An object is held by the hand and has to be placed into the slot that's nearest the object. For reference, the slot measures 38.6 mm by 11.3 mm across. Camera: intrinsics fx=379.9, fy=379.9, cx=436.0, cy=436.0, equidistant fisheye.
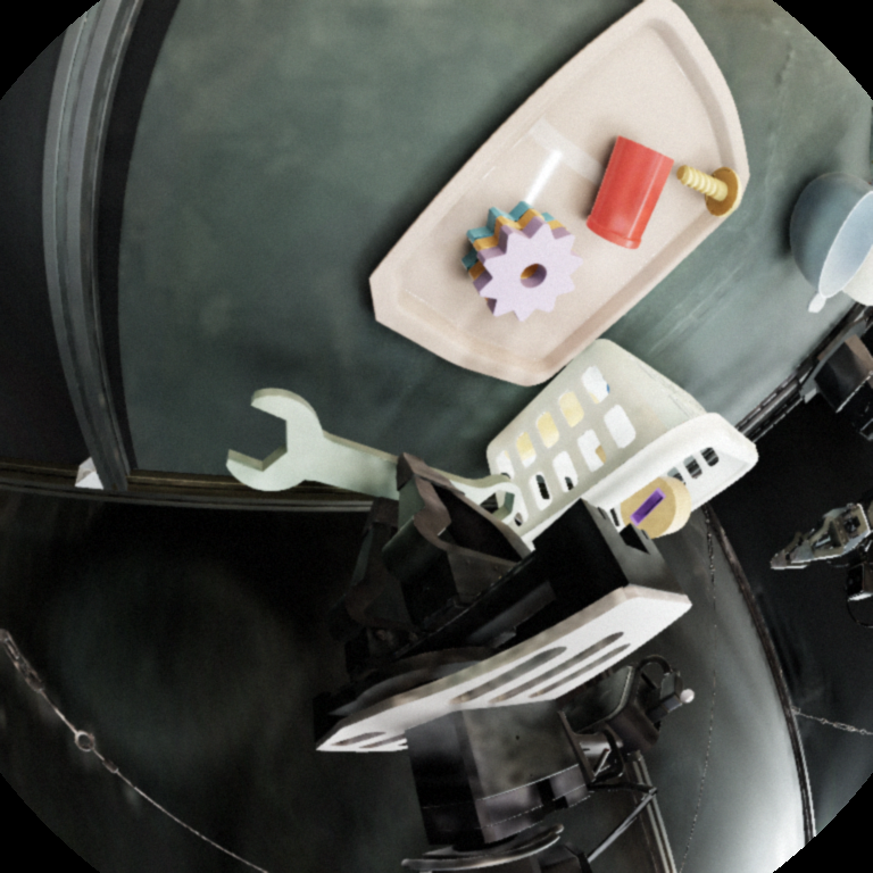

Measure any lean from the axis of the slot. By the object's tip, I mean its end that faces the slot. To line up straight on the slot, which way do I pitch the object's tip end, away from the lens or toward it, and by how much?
Toward the lens, 3°
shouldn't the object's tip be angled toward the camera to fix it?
yes
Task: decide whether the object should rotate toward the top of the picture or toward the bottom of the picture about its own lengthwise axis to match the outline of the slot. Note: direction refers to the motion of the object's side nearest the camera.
down
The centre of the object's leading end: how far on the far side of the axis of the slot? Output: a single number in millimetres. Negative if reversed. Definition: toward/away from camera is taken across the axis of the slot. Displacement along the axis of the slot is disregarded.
+4
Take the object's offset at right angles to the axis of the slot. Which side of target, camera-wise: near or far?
Far.
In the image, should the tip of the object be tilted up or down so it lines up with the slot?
up
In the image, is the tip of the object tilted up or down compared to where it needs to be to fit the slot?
down
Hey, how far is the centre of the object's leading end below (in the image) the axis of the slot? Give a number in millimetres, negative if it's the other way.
-4
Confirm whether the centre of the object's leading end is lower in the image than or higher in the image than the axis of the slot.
higher
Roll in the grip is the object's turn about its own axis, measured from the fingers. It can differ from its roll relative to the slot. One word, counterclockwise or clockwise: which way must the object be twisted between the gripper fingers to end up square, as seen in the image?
clockwise
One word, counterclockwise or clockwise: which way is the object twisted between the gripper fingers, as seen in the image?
counterclockwise
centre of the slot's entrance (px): (647, 507)
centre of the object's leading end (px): (511, 510)
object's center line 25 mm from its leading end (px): (484, 502)
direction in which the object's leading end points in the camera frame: [0.77, 0.30, 0.56]
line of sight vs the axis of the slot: 23°
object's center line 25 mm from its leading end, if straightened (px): (482, 511)
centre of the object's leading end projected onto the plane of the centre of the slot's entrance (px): (643, 503)
